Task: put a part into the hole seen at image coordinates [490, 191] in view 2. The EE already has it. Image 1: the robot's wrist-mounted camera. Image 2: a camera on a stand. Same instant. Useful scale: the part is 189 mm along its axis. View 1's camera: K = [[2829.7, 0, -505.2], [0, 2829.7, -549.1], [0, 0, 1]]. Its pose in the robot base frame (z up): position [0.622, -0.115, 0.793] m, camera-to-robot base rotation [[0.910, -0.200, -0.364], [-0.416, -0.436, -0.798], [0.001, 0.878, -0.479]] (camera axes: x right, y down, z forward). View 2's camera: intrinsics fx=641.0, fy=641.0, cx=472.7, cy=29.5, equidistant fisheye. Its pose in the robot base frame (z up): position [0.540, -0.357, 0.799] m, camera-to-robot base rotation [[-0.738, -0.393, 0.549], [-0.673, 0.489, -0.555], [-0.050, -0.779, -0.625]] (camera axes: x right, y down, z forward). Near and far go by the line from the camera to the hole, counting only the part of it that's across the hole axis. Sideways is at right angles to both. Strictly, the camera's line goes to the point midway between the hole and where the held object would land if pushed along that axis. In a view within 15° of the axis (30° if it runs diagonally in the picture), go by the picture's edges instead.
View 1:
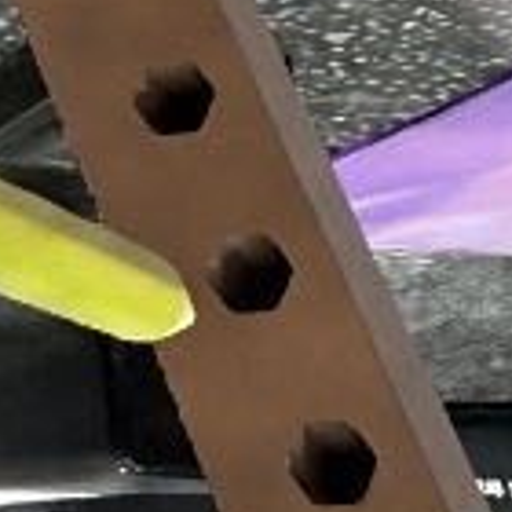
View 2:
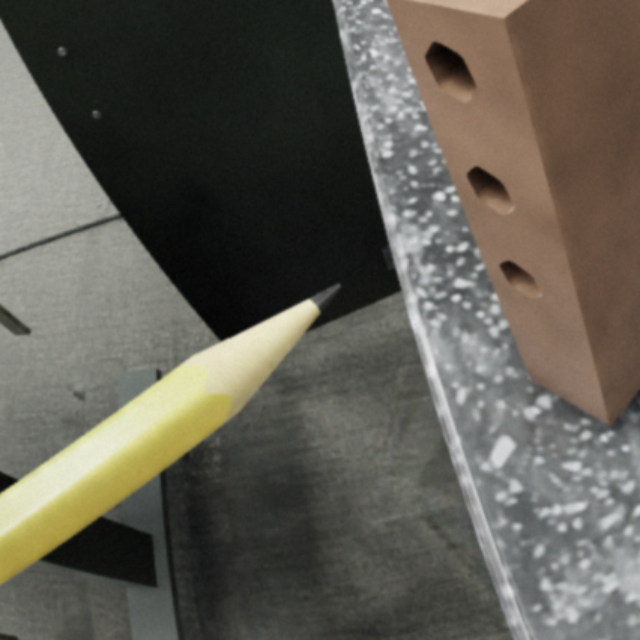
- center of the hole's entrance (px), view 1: (249, 272)
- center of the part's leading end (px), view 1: (194, 318)
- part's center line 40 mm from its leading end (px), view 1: (61, 262)
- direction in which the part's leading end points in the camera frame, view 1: [0.45, 0.36, 0.82]
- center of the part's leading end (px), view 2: (339, 285)
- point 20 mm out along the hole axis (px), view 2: (373, 294)
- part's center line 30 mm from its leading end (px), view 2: (107, 465)
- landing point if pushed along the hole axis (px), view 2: (494, 152)
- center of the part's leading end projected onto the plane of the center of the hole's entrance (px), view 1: (249, 367)
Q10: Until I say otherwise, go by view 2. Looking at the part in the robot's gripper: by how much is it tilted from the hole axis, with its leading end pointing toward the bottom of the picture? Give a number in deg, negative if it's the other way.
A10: 0
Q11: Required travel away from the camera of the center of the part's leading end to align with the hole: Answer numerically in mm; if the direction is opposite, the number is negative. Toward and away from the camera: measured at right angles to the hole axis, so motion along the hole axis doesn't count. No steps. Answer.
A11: 8
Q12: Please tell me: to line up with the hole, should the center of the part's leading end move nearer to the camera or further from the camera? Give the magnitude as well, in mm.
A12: further, 8 mm
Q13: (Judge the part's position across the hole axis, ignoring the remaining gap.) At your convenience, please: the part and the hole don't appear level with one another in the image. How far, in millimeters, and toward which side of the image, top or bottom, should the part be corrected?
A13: Toward the bottom, 3 mm
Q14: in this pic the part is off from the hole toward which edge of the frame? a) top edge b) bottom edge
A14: a
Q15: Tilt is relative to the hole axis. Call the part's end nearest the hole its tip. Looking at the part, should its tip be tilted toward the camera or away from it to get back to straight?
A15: toward
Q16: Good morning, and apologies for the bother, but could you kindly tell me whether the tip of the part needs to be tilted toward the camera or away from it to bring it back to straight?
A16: Toward
